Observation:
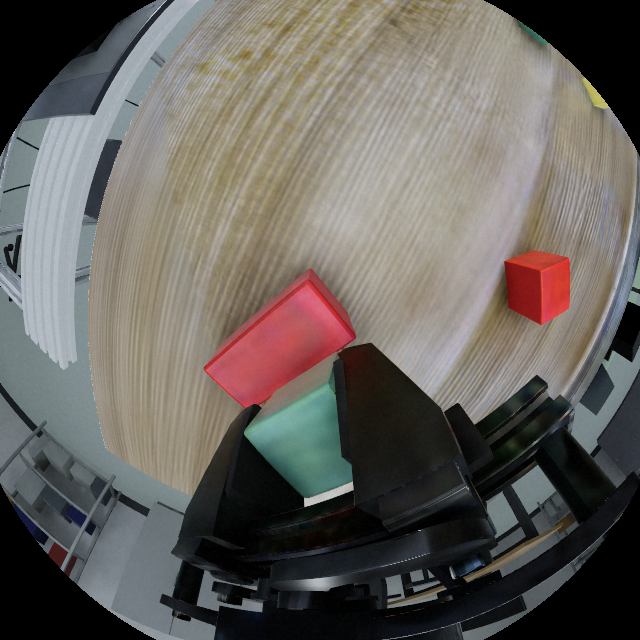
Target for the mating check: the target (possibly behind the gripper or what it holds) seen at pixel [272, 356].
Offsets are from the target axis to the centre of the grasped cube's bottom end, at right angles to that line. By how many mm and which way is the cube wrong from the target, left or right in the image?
22.7 mm right
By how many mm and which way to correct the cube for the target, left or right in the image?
22.7 mm left
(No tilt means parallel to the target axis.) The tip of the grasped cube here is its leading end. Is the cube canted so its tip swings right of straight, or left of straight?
Right
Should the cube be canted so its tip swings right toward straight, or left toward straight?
Left
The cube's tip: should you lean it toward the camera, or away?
toward
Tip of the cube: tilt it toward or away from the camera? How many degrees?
Toward, 11°
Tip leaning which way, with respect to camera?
Away from the camera.
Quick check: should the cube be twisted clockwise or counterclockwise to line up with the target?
counterclockwise
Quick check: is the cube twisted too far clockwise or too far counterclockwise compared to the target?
clockwise
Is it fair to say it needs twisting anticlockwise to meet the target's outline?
Yes
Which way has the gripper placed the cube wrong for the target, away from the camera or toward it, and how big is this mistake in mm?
Away from the camera, 9.2 mm.
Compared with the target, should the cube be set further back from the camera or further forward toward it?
Further forward
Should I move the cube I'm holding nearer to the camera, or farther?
I should move it nearer.
